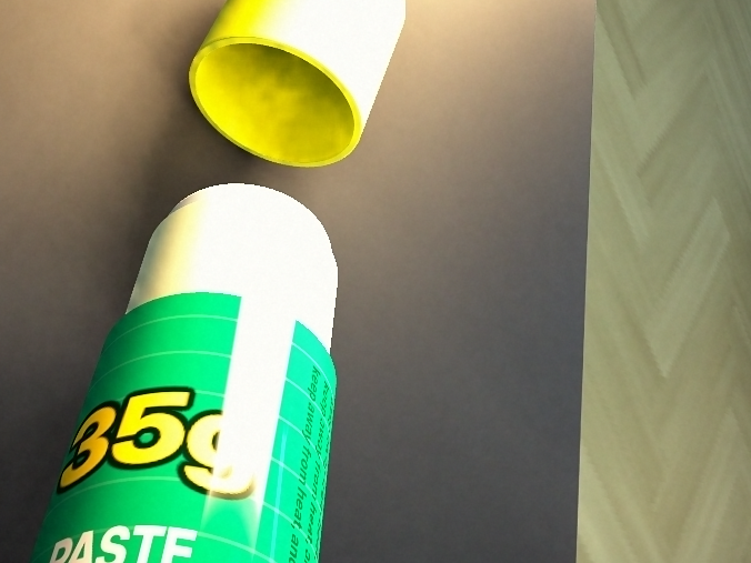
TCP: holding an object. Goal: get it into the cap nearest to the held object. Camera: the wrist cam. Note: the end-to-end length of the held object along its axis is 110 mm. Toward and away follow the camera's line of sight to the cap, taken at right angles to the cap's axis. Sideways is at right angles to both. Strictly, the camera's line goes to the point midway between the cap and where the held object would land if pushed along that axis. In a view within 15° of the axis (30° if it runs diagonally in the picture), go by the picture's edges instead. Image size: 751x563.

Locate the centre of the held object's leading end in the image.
(247, 248)
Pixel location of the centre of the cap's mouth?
(274, 106)
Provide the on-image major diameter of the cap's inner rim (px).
168
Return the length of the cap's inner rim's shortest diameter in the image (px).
103
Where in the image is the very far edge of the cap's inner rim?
(255, 151)
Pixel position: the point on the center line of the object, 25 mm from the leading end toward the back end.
(219, 377)
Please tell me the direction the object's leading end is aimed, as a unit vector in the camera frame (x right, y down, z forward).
[0.01, -0.66, 0.75]
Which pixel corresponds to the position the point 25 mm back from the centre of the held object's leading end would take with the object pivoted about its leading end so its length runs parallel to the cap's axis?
(181, 397)
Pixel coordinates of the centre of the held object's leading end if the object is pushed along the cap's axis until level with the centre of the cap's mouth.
(312, 101)
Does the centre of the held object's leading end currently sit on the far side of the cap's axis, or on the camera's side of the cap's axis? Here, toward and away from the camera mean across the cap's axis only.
camera's side
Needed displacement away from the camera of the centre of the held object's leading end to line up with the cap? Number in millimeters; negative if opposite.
6
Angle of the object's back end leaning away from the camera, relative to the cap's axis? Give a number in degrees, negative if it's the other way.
-18
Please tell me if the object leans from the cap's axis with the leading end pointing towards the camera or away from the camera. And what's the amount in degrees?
18° away
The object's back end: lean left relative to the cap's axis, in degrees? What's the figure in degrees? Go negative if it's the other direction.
-7
